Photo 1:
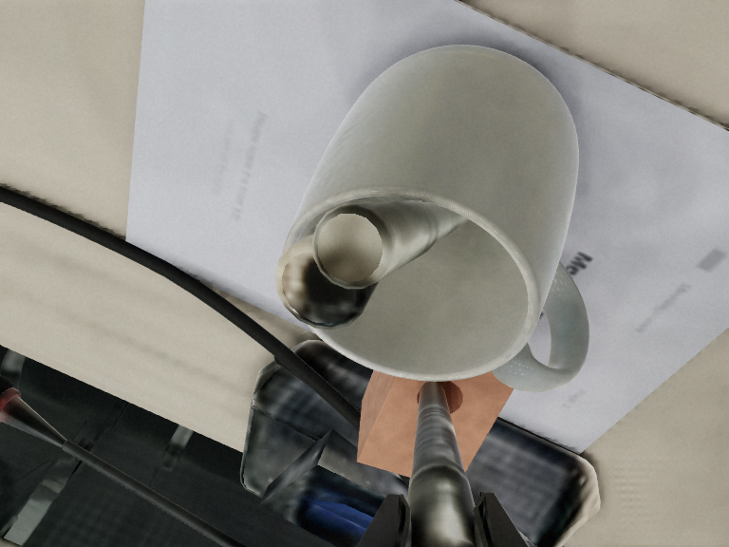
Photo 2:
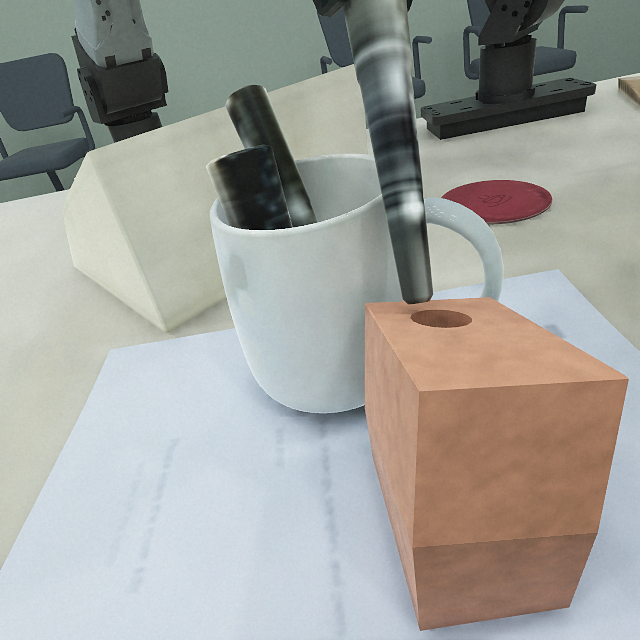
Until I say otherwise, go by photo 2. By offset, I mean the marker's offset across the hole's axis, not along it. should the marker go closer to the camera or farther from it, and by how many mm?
closer to the camera, 3.2 mm
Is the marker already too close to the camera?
No
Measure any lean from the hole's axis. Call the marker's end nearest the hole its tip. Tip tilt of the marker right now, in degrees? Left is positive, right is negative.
-11°
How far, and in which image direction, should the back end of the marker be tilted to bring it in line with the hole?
11° to the right
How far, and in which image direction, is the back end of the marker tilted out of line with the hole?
11° to the left
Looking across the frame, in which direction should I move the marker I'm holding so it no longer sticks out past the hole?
To the right.
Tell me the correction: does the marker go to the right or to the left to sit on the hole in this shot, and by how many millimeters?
To the right, 7.1 millimeters
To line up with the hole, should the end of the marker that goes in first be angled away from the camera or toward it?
away
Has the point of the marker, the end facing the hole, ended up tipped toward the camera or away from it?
Toward the camera
